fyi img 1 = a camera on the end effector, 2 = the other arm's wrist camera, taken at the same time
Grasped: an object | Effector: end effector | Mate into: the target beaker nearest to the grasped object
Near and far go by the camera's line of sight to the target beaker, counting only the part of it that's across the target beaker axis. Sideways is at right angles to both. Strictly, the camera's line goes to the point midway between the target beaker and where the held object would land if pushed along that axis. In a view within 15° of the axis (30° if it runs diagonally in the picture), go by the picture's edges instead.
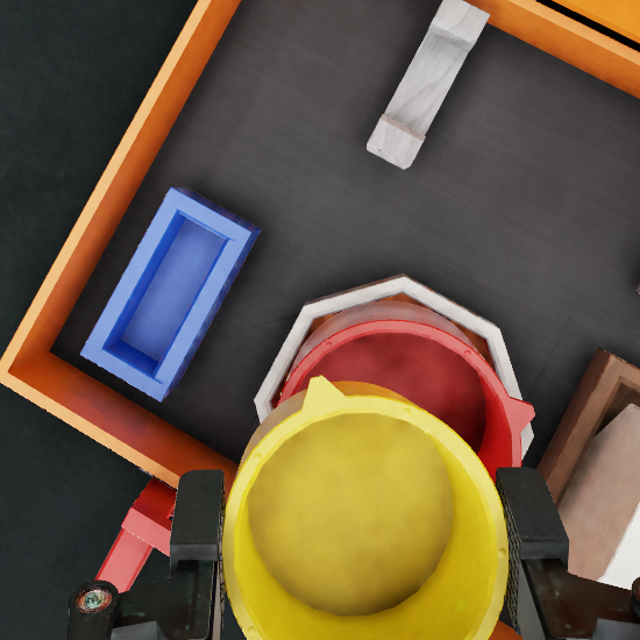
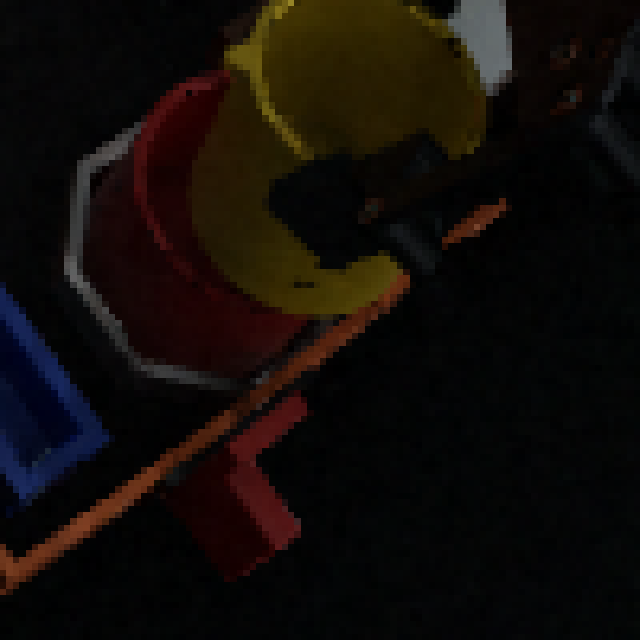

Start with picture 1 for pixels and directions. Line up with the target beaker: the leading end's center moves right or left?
right

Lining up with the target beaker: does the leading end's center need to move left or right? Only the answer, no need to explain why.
right

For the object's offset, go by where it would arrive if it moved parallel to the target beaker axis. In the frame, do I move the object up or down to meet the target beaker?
up

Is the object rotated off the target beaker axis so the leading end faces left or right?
left

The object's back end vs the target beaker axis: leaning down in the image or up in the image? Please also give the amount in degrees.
7° up
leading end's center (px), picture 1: [348, 500]
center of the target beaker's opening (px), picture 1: [395, 447]
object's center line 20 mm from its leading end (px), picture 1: [355, 519]
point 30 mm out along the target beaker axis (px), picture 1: [400, 486]
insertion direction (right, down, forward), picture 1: [0.09, 0.12, 0.99]
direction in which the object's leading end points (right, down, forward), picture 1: [0.02, 0.25, 0.97]
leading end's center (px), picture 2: [300, 211]
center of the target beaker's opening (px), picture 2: [256, 188]
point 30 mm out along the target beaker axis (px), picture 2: [313, 118]
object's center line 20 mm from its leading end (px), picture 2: [331, 153]
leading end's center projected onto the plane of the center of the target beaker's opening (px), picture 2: [272, 243]
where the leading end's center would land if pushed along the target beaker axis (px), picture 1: [349, 480]
